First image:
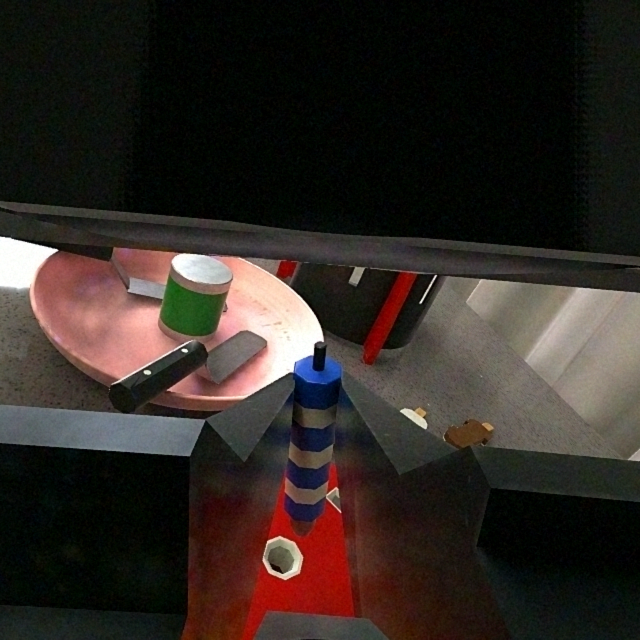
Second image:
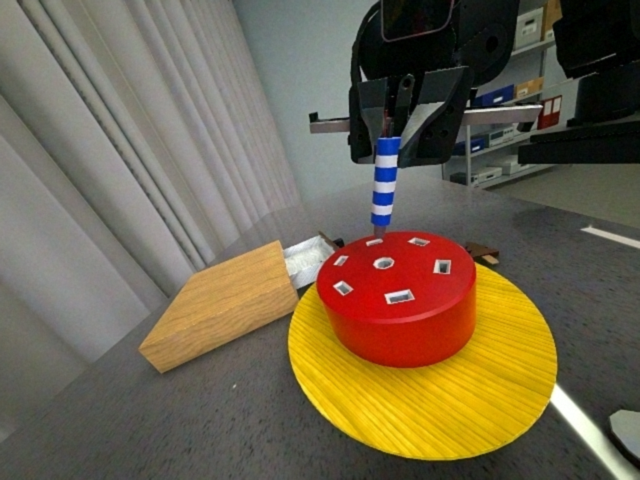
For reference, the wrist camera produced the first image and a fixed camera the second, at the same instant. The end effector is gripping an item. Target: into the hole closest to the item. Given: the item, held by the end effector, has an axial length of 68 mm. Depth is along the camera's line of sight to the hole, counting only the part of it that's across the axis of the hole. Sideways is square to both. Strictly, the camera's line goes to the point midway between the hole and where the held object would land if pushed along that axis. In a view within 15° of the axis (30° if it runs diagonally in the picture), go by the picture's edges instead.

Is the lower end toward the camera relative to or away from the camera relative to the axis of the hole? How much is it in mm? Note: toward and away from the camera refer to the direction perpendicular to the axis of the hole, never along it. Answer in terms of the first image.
toward, 2.5 mm

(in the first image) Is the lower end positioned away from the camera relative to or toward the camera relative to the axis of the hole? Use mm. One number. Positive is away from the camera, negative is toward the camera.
-2.5

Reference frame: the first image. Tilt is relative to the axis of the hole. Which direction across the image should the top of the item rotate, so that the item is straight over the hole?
Right

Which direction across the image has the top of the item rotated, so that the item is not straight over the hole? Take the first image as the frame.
Left
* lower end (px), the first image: (301, 529)
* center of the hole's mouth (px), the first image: (282, 557)
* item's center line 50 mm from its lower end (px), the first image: (314, 403)
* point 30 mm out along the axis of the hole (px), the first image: (313, 501)
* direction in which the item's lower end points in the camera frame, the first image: [-0.09, 0.87, 0.48]
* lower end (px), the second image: (378, 237)
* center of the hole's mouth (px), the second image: (383, 262)
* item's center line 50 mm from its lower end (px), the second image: (387, 160)
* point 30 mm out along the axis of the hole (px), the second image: (375, 225)
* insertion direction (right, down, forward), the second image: [0.31, 0.88, 0.37]
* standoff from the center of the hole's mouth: 19.9 mm
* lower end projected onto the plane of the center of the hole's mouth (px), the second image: (384, 260)
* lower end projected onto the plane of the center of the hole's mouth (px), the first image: (281, 564)

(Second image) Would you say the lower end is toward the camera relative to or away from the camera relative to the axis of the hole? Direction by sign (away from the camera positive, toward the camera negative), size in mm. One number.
2.6
